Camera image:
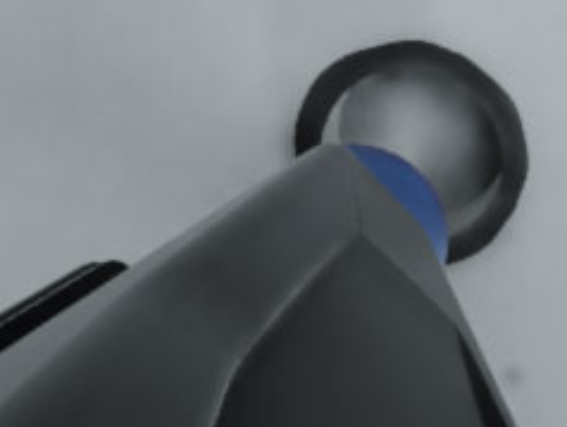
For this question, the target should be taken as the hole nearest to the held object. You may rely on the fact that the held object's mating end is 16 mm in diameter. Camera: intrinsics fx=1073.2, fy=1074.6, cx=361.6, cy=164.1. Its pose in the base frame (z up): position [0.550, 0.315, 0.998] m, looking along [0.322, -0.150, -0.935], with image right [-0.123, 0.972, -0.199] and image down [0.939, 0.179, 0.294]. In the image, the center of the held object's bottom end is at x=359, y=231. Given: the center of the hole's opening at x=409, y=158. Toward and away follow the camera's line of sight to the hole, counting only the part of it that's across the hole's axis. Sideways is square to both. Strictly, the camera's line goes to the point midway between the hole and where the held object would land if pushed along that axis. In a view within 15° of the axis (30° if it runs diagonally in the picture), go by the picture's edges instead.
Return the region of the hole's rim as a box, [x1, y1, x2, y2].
[321, 68, 501, 244]
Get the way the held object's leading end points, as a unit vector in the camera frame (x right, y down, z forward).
[0.22, -0.23, 0.95]
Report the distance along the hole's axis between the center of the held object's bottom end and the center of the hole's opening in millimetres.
8 mm
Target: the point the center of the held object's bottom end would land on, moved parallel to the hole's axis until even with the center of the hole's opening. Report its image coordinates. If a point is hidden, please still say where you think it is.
x=375, y=202
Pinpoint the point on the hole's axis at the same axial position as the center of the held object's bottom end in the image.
x=395, y=184
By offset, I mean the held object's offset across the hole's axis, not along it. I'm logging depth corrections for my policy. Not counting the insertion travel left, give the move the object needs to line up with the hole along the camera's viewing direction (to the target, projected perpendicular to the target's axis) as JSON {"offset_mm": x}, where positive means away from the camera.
{"offset_mm": -6}
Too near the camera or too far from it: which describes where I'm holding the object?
Too far from it.
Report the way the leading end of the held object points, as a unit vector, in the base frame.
[0.06, 0.03, -1.00]
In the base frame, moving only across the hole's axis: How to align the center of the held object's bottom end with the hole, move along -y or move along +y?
+y
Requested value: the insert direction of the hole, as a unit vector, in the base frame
[0.00, 0.00, -1.00]
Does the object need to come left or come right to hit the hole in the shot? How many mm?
Right, 1 mm
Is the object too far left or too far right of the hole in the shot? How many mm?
Left, 1 mm
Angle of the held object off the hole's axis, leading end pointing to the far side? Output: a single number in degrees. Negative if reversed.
3
